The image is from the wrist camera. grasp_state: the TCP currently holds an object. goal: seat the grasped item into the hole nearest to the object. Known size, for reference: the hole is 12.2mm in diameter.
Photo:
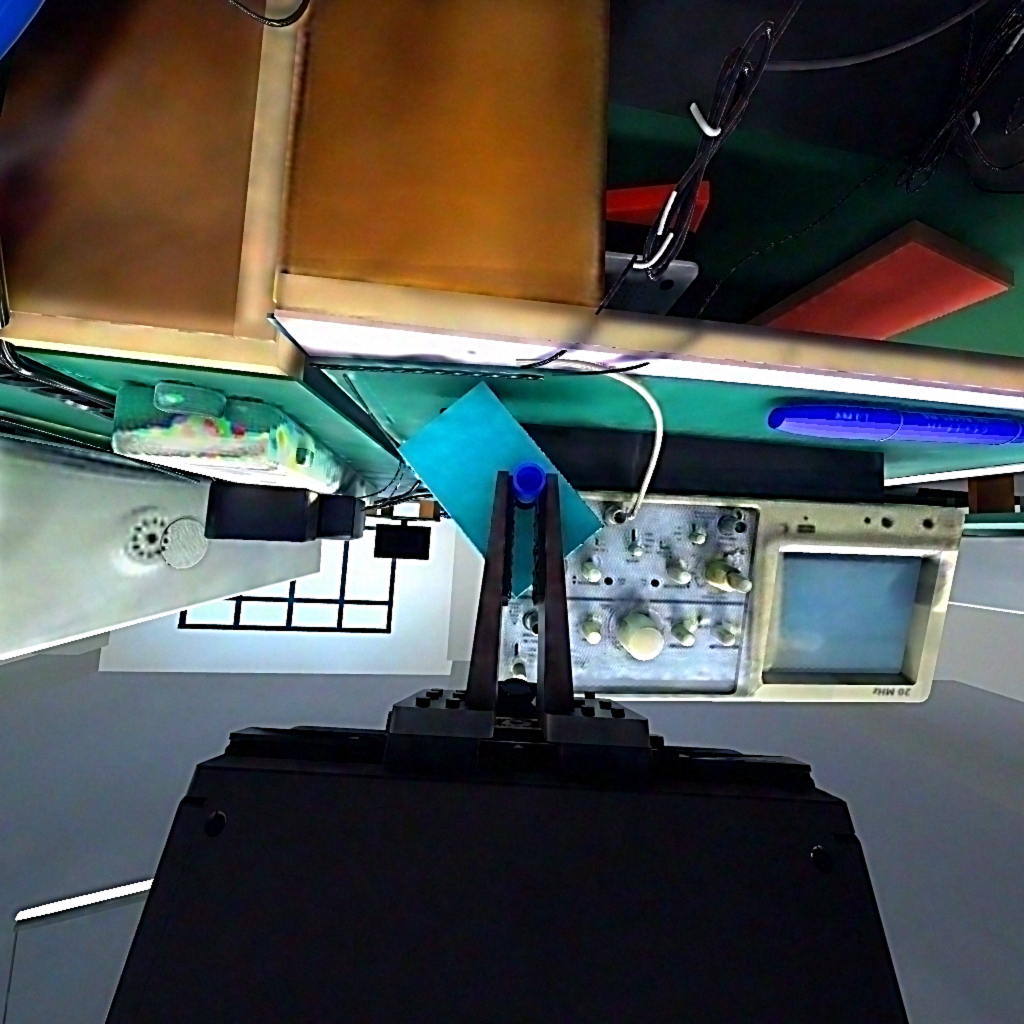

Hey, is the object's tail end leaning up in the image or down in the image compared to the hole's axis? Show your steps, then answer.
Leading end at [526, 493]
20 mm back along its center line: [528, 482]
If it were straight, that would be at [528, 486]
The difference has a component of 3.7 px up in the image
At about 2.8 px/mm, that's 3.7 / 2.8 = 1.3 mm
Its tail end leans asin(1.3 / 20) = 4° that way, so its leading end points down in the image
Final answer: up
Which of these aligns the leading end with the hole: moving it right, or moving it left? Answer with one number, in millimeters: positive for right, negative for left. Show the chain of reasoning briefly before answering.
Leading end at [526, 493], hole at [525, 496]
Gap along the axis ≈ 15.4 mm
Pushed straight in, it lands at [525, 496]
Its miss has a component of 0.1 px right
Scale that way ≈ 2.17 px/mm
Offset = 0.1 / 2.17 = 0.0 mm
Final answer: 0.0
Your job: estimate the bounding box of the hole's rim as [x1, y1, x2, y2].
[512, 483, 538, 509]
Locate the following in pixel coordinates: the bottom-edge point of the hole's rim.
[525, 509]
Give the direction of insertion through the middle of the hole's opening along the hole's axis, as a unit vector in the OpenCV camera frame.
[0.01, 0.06, 1.00]
